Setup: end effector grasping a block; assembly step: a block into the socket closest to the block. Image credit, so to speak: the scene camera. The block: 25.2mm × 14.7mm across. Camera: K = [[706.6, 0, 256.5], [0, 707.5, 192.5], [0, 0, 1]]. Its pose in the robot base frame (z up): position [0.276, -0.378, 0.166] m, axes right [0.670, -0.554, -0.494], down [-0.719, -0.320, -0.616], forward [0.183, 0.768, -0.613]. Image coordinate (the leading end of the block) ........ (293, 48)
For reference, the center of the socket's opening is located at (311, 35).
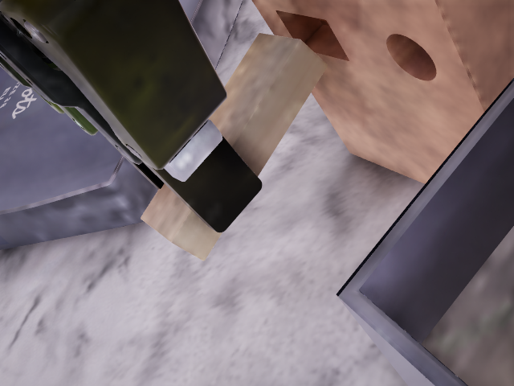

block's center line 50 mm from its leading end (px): (212, 174)
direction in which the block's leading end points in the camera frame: [0.53, -0.84, 0.06]
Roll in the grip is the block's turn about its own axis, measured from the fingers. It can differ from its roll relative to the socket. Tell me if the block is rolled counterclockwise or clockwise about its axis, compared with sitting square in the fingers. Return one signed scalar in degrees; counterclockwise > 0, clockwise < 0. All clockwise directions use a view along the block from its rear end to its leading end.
1
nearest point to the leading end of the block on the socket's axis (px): (295, 52)
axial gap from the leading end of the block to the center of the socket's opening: 8.4 mm
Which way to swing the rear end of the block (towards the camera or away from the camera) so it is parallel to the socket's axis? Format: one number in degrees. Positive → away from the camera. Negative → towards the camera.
-6
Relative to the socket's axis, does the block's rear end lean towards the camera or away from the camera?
away
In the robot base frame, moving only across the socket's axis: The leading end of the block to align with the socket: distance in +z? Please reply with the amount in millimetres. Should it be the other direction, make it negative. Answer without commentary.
-1.8
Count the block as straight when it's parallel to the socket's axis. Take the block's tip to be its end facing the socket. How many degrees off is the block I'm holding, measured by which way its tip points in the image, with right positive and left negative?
-11°
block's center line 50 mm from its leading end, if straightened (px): (190, 154)
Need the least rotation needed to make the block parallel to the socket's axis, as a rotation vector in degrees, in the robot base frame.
[0, 13, -1]
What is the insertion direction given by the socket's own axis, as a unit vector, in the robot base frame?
[1.00, 0.00, 0.00]
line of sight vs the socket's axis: 67°
